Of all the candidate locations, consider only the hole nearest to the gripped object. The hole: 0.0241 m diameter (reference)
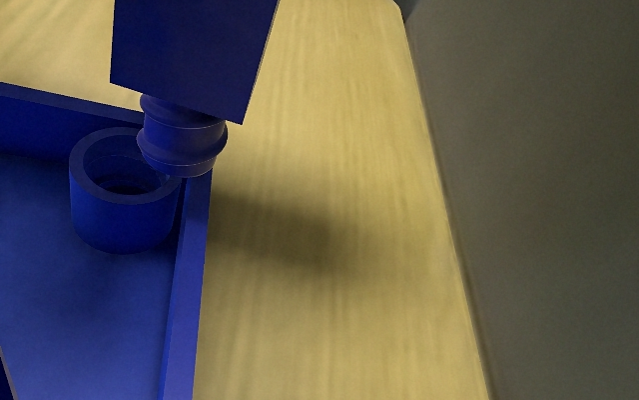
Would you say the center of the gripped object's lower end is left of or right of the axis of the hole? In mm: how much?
Right, 13 mm
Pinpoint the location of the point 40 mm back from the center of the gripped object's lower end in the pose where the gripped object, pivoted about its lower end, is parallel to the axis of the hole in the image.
(203, 26)
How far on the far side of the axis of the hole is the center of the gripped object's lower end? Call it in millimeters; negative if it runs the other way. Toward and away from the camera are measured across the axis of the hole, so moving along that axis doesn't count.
-6
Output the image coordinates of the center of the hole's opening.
(128, 163)
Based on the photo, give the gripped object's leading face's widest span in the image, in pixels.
76 px
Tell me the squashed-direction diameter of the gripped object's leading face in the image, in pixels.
45 px
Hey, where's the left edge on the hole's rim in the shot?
(83, 156)
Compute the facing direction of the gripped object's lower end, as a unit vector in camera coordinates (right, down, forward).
[-0.34, 0.71, 0.61]
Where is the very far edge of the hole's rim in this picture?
(133, 135)
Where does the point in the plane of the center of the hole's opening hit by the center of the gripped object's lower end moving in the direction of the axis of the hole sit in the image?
(172, 185)
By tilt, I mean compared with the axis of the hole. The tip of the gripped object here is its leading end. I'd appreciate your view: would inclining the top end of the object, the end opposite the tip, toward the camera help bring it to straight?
Yes
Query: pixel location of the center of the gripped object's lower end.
(178, 154)
